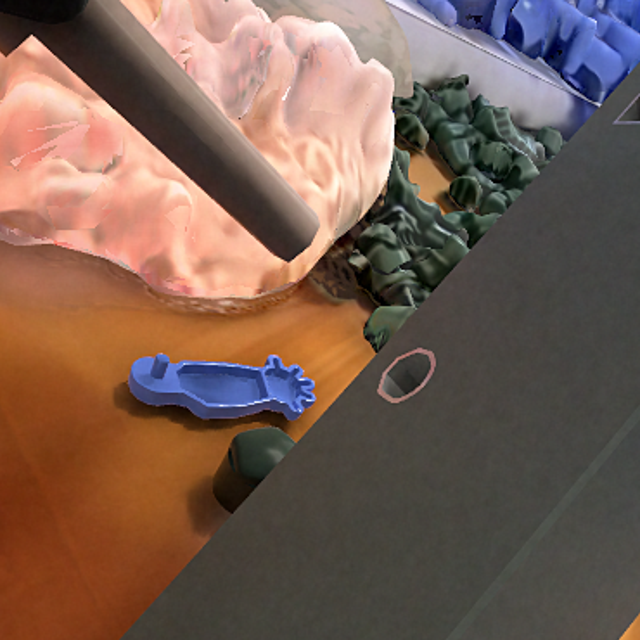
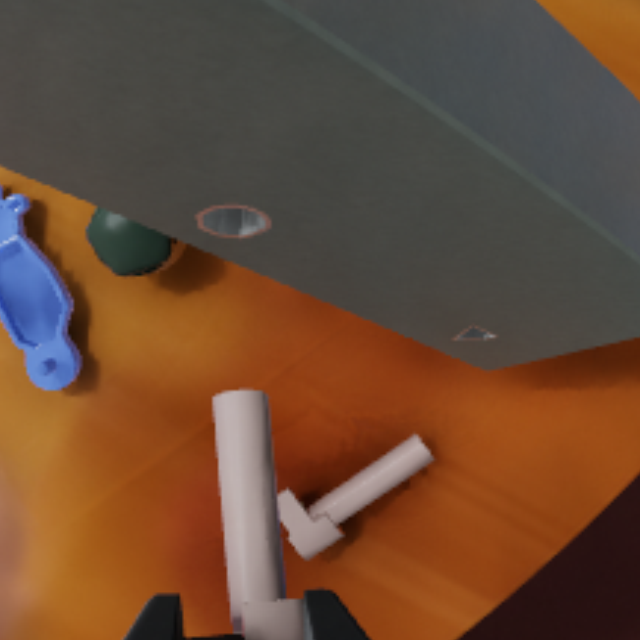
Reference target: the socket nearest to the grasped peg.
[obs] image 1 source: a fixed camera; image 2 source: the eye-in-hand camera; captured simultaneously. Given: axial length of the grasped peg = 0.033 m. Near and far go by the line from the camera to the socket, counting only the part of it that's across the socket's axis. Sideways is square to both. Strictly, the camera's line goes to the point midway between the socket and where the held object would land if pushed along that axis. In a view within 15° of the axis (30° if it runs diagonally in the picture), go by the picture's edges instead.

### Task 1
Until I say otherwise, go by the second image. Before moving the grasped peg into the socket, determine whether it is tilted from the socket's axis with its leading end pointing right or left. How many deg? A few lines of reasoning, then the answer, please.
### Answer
Leading end at [240, 397]
20 mm back along its center line: [254, 572]
If it were straight, that would be at [231, 572]
The difference has a component of 23.5 px right
At about 9.16 px/mm, that's 23.5 / 9.16 = 2.6 mm
Its tail end leans asin(2.6 / 20) = 7° that way, so its leading end points left
Answer: left, 7°
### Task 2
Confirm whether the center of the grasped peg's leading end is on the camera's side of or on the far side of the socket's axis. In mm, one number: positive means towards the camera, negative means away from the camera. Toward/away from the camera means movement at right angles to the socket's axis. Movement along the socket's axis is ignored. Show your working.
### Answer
The second image: leading end at [240, 397], socket at [233, 222]
The first image: leading end at [297, 238], socket at [406, 374]
Let g be the gap along the axis, d the offset away from the second image's camera, and s the offset to the right in the second image
s ≈ 1.9 mm
In the second image it looks 19.8 mm out along the axis: 0.9 g + 0.43 d = 19.8
In the first image it looks 0.8 mm across the axis (right is positive): -0.81 d - 0.58 s = 0.8
Solving: g = 23.1 mm, d = -2.3 mm
Answer: 2.3
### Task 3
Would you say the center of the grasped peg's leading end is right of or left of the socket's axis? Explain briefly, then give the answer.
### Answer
Leading end at [240, 397], socket at [233, 222]
Gap along the axis ≈ 23.1 mm
Pushed straight in, it lands at [249, 214]
Its miss has a component of 15.6 px right
Scale that way ≈ 8.16 px/mm
Offset = 15.6 / 8.16 = 1.9 mm
Answer: right
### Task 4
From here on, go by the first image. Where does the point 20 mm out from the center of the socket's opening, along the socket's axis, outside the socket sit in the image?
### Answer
[304, 259]
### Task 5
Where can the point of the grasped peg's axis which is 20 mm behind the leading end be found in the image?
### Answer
[104, 46]
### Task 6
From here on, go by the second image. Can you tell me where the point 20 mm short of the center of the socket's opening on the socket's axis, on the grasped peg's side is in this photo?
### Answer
[224, 376]
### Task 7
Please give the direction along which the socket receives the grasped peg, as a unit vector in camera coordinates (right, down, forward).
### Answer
[0.05, -0.94, 0.33]
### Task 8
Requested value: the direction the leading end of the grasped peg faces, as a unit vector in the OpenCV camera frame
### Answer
[-0.08, -0.95, 0.32]
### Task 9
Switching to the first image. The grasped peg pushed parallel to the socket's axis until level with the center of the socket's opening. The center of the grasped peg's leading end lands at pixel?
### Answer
[418, 380]
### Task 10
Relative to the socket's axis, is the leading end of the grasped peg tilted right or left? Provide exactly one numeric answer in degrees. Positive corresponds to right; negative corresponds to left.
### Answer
5
